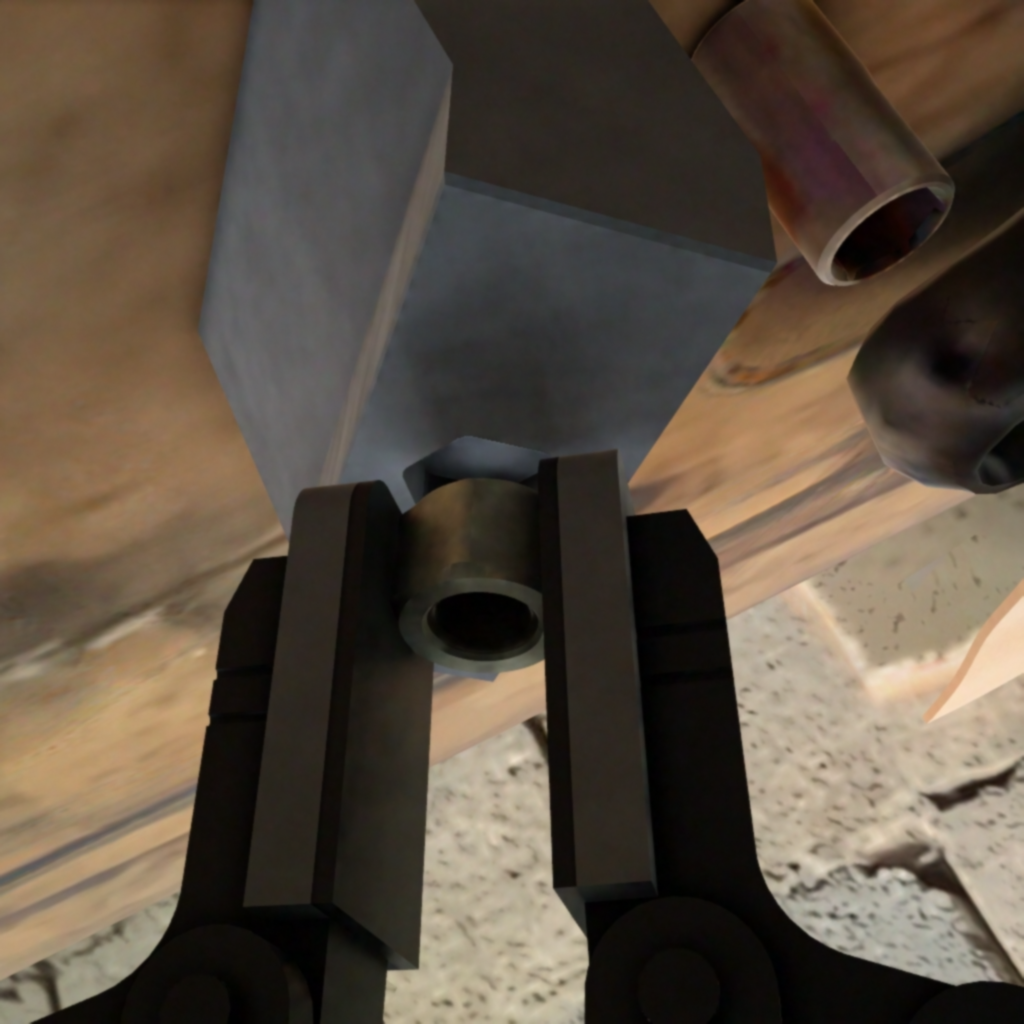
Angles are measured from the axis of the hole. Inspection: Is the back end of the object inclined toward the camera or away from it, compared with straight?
The back end is inclined 4° toward the camera.
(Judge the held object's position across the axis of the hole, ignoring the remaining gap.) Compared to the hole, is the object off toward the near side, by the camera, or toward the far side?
Toward the near side, 8.4 mm.
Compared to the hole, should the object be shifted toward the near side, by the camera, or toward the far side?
Toward the far side, 8.4 mm.
